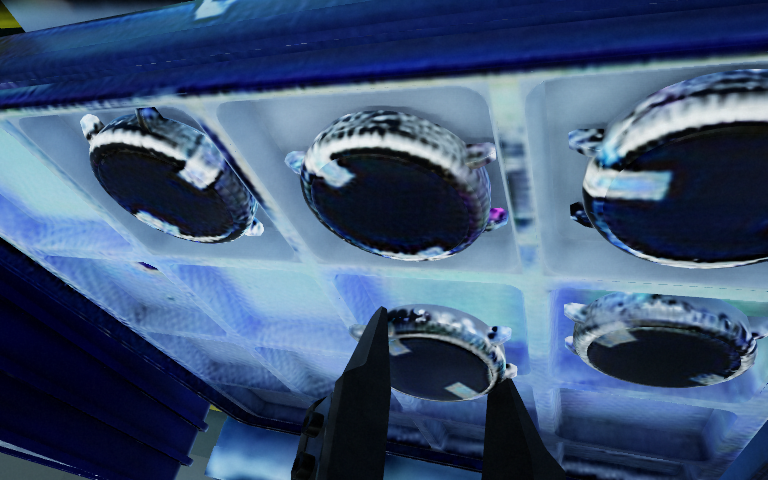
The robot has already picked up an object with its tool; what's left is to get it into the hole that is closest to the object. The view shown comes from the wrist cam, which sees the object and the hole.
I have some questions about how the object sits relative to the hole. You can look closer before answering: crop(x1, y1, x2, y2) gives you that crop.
crop(290, 140, 630, 480)
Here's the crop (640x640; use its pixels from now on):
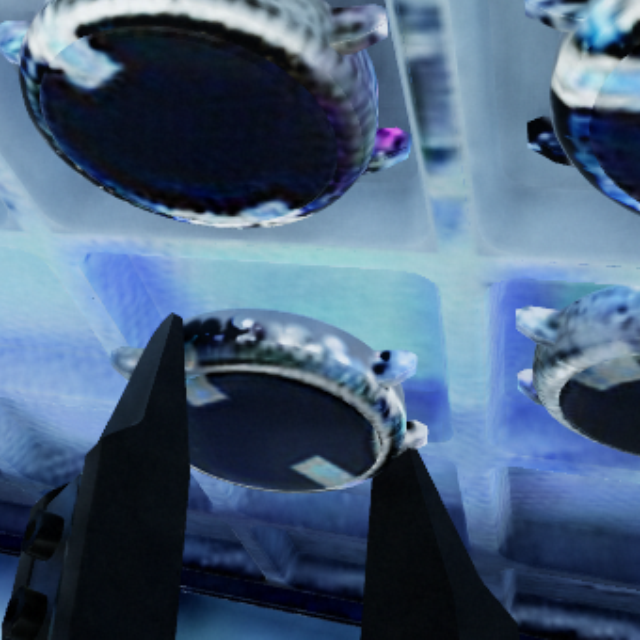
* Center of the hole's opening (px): (276, 356)
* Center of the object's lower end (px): (272, 373)
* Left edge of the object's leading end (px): (153, 352)
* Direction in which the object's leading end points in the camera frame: [0.18, -0.72, 0.67]
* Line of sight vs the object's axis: 57.8°
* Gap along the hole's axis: 3.7 mm
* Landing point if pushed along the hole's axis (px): (276, 354)
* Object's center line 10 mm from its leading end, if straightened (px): (260, 428)
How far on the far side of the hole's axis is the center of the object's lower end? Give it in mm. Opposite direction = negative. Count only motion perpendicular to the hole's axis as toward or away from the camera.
-0.7
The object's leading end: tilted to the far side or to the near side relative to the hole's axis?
Far side
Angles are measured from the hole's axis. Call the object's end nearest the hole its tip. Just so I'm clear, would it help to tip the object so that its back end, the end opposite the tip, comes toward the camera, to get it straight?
No
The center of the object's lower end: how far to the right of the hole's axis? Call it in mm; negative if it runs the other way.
-0.1
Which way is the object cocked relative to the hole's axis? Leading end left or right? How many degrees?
Left, 3.5°
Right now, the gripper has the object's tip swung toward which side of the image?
Left
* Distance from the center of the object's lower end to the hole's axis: 0.7 mm
